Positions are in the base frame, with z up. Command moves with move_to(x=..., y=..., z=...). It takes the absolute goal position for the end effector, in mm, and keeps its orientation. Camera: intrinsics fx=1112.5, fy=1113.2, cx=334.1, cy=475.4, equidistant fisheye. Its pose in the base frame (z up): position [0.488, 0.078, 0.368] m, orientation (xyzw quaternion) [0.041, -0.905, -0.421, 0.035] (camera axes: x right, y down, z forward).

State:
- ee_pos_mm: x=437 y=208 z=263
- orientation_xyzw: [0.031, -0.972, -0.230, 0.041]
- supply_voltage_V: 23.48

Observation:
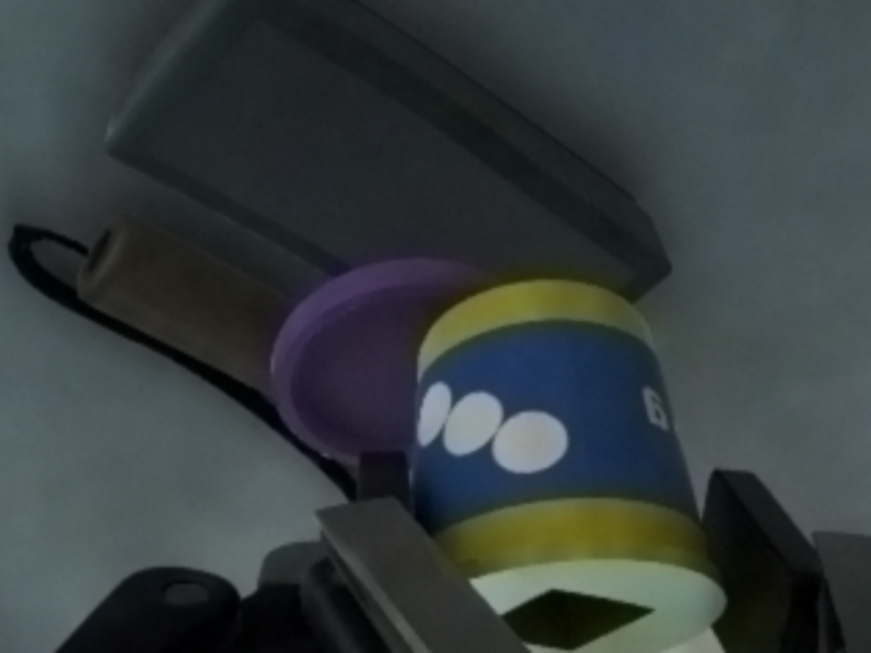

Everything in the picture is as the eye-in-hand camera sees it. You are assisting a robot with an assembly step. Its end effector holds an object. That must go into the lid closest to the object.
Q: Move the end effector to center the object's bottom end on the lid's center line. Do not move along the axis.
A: move_to(x=453, y=234, z=263)
